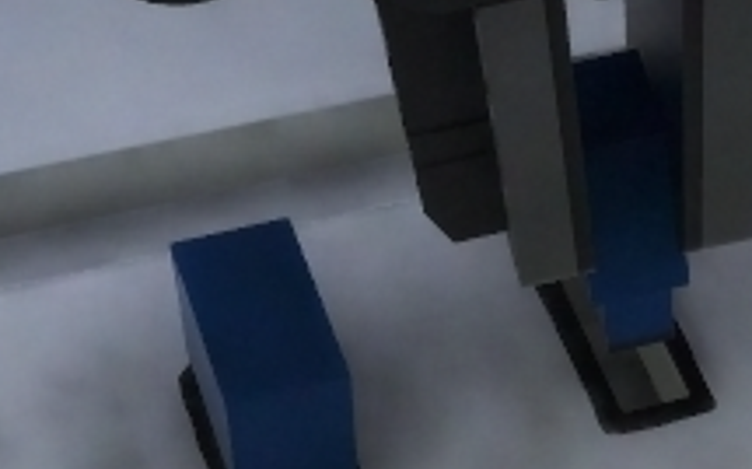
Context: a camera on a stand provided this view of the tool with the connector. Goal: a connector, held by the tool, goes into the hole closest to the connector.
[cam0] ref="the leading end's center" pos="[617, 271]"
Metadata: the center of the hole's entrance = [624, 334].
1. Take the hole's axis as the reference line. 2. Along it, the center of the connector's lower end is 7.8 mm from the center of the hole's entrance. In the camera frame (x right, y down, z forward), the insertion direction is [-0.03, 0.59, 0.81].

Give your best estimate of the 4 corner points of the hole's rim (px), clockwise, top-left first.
[556, 275], [626, 259], [694, 395], [621, 413]
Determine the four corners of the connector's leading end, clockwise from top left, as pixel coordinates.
[563, 207], [626, 192], [673, 338], [608, 354]
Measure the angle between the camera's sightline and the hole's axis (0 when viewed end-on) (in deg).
42.4°
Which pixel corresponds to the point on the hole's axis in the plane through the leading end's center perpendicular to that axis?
[628, 279]
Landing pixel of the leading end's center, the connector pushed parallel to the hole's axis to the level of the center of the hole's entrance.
[613, 325]
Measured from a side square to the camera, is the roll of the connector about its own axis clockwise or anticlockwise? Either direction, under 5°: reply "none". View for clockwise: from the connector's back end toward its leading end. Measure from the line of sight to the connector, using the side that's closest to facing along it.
Anticlockwise
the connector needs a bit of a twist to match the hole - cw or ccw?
ccw
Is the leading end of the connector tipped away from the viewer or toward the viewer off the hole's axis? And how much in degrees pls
Away, 8.9°
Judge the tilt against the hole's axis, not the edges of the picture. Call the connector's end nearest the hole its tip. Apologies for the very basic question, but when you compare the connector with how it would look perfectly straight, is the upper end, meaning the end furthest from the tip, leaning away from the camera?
No
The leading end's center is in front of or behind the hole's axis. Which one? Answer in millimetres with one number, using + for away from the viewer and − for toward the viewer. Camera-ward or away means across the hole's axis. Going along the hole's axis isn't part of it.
+1.0
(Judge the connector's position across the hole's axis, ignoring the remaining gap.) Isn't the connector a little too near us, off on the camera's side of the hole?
No
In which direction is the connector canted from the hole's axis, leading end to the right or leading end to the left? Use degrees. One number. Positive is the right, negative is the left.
+5.0
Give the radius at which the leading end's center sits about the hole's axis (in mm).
1.5 mm
